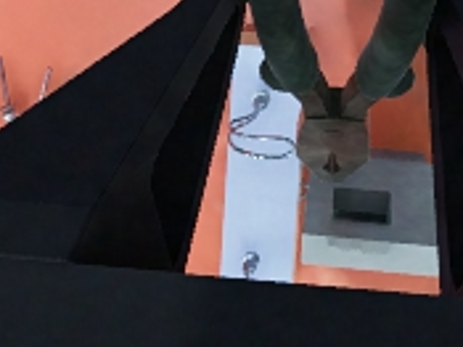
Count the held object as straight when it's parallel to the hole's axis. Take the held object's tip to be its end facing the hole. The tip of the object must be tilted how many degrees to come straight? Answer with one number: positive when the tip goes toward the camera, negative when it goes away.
+10°

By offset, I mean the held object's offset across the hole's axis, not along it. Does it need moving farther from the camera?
No.

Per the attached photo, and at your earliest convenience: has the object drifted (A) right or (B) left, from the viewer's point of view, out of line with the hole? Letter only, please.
B

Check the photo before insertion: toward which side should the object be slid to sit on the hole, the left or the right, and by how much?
The right, 12.5 mm
